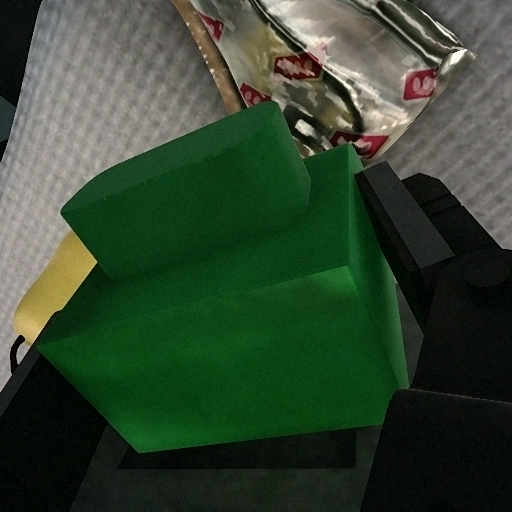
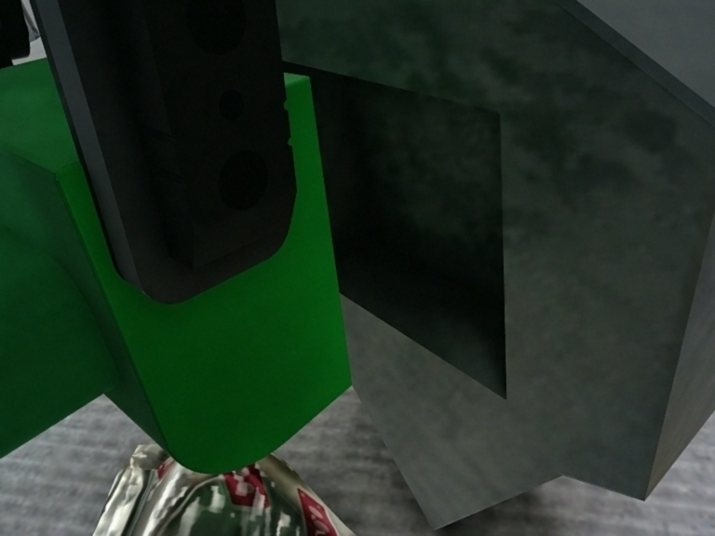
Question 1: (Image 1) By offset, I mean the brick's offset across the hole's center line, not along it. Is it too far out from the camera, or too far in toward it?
Too far in toward the camera, 16 mm.
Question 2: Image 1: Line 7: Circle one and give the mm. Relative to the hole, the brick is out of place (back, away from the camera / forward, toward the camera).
Forward, toward the camera, 16 mm
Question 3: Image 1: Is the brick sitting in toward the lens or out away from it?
in
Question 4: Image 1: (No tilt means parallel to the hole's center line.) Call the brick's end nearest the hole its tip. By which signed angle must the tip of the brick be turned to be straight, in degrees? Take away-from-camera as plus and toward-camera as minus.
-3°
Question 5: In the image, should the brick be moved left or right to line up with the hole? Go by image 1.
Left
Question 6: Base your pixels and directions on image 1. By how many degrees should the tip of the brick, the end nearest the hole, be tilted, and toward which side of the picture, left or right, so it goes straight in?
9° to the left
